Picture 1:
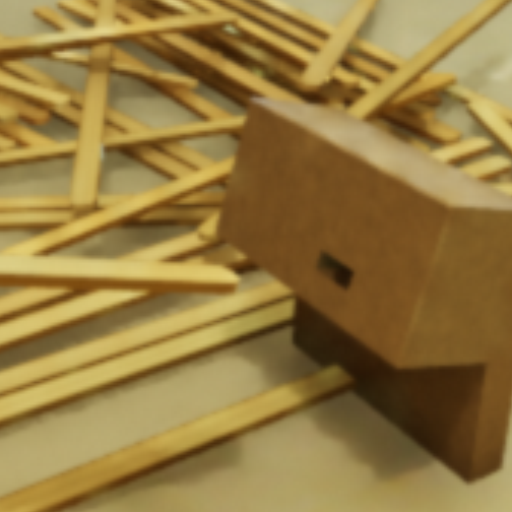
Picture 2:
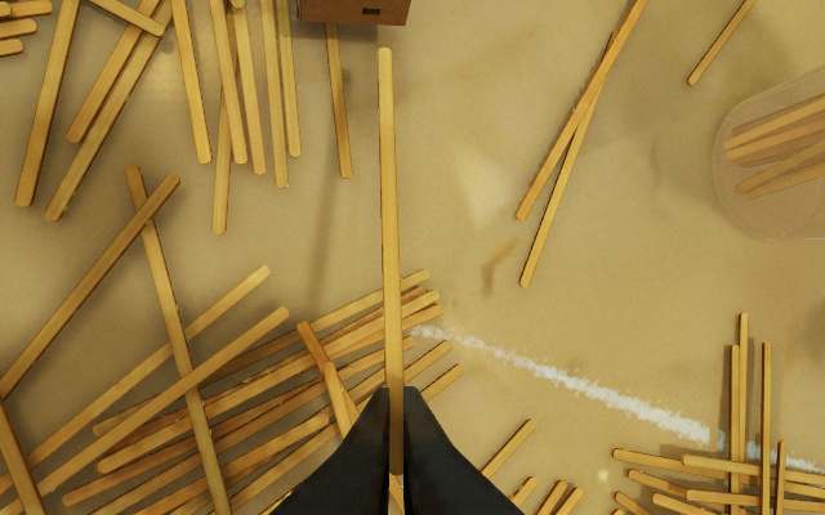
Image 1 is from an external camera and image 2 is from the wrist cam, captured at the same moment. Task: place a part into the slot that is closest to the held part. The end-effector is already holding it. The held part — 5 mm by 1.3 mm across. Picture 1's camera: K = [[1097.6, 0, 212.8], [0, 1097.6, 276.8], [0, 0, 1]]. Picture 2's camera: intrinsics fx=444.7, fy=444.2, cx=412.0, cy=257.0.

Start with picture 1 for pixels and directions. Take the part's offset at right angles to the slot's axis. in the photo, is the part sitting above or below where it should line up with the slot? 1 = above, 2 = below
2
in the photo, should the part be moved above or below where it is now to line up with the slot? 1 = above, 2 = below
1
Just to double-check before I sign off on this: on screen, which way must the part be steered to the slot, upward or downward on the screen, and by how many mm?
Upward, 1.1 mm
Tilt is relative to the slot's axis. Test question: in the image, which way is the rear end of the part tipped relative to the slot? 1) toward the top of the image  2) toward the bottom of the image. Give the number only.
1
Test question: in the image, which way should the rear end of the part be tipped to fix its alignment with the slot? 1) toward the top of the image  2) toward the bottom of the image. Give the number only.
2
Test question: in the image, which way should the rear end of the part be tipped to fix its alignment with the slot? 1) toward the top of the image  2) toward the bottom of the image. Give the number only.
2
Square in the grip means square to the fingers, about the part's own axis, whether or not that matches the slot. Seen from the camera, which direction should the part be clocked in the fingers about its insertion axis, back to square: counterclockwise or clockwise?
counterclockwise
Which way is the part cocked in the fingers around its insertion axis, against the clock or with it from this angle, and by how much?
With the clock, 10.3°
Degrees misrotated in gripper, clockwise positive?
+10.3°
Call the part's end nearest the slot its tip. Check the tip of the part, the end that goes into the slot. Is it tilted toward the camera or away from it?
Toward the camera
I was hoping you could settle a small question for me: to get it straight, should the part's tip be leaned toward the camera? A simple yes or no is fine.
No
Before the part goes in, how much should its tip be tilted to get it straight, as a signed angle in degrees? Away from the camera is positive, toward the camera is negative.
+6.2°
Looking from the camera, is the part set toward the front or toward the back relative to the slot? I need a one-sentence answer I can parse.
It is set toward the front.
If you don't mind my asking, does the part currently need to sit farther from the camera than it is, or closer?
farther
